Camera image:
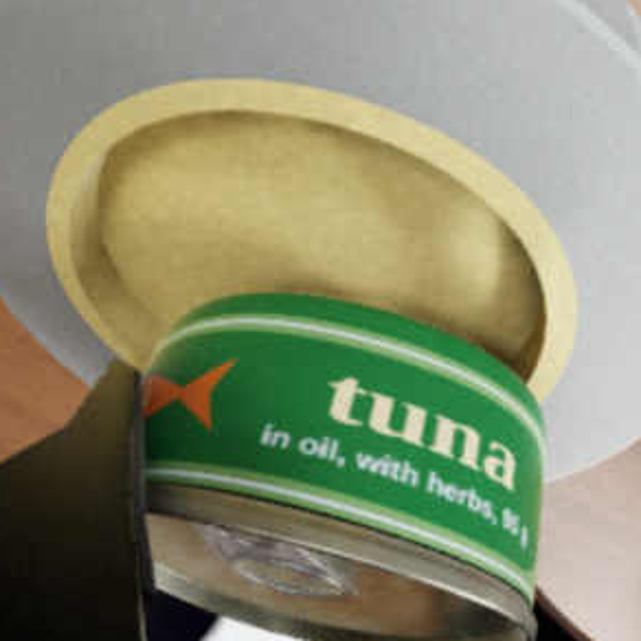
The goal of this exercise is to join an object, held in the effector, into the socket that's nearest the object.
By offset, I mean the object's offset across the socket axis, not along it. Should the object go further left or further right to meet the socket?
left
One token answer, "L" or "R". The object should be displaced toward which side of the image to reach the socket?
L
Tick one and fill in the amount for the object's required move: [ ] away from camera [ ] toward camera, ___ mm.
Toward camera, 22.1 mm
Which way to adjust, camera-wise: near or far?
Near.
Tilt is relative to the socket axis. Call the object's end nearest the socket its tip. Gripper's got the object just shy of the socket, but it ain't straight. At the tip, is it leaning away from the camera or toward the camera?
Toward
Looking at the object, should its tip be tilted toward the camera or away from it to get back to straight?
away
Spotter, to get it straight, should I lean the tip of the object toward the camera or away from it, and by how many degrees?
Away from the camera, 2°
